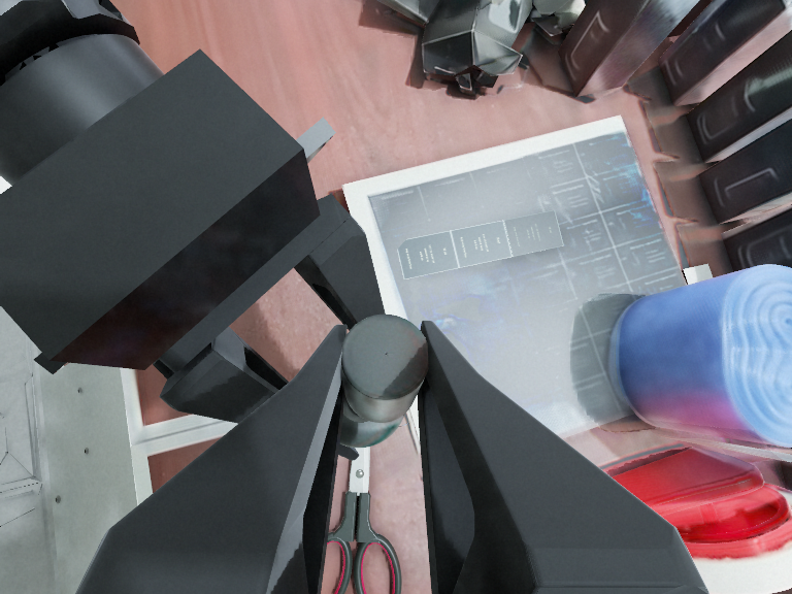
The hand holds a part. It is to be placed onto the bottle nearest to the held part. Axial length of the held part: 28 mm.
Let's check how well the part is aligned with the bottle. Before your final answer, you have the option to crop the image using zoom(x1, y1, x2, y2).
zoom(330, 340, 440, 450)
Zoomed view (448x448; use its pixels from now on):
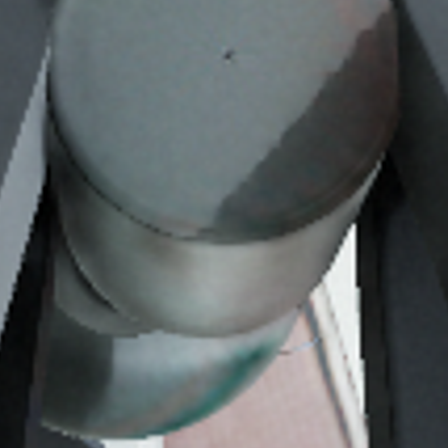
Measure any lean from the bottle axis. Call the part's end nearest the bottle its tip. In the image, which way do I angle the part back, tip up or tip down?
Tip up
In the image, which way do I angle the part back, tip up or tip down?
Tip up
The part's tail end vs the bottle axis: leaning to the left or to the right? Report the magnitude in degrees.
Left, 0.5 degrees
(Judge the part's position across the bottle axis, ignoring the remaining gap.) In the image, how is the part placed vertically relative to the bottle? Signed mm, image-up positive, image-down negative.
+4.5 mm
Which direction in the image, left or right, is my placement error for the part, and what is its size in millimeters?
Right, 5.2 mm
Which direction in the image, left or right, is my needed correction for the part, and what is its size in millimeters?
Left, 5.2 mm
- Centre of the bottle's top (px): [130, 251]
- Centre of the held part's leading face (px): [206, 189]
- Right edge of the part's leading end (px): [351, 188]
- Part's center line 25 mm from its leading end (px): [223, 74]
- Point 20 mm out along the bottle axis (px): [133, 267]
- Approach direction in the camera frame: [-0.08, 0.18, 0.98]
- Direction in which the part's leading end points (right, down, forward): [-0.07, 0.45, 0.89]
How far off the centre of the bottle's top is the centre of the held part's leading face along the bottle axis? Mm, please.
Unclear from nearly end-on: about 1 to 15 mm. A look from the side would help.
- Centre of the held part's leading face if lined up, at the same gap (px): [131, 254]
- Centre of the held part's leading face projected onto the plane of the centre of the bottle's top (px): [202, 188]
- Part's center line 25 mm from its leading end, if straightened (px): [228, 196]
